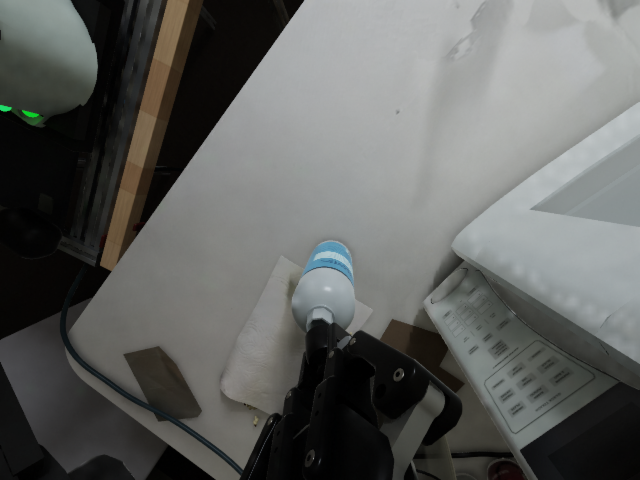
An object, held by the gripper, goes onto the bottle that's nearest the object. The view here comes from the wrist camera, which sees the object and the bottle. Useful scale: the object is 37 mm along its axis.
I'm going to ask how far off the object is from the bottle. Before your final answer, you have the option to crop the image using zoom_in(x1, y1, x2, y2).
zoom_in(270, 300, 370, 400)
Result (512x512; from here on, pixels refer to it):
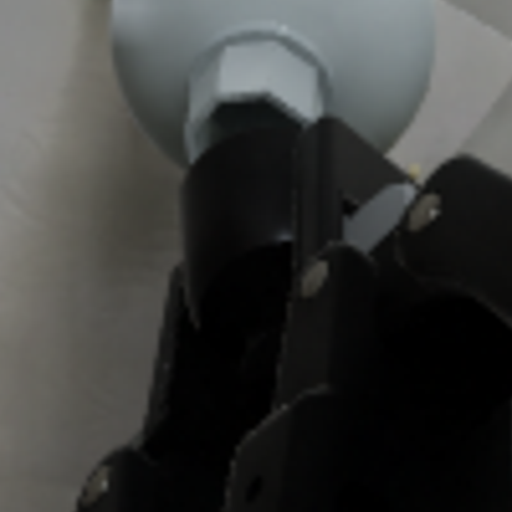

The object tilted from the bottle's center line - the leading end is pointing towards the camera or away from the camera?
Towards

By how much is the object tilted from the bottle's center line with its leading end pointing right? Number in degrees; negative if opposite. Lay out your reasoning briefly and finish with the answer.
Leading end at (264, 192)
20 mm back along its center line: (282, 294)
If it were straight, that would be at (251, 278)
The difference has a component of 33.6 px right
At about 7.06 px/mm, that's 33.6 / 7.06 = 4.8 mm
Its back end leans asin(4.8 / 20) = 14° that way, so its leading end points left
=> -14

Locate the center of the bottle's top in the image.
(251, 150)

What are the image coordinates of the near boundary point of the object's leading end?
(278, 121)

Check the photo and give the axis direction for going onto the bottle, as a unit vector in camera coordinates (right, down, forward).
[0.10, -0.23, 0.97]

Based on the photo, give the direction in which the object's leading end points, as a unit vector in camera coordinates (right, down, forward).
[-0.13, -0.36, 0.92]

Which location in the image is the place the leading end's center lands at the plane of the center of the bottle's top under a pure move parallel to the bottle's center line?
(269, 160)
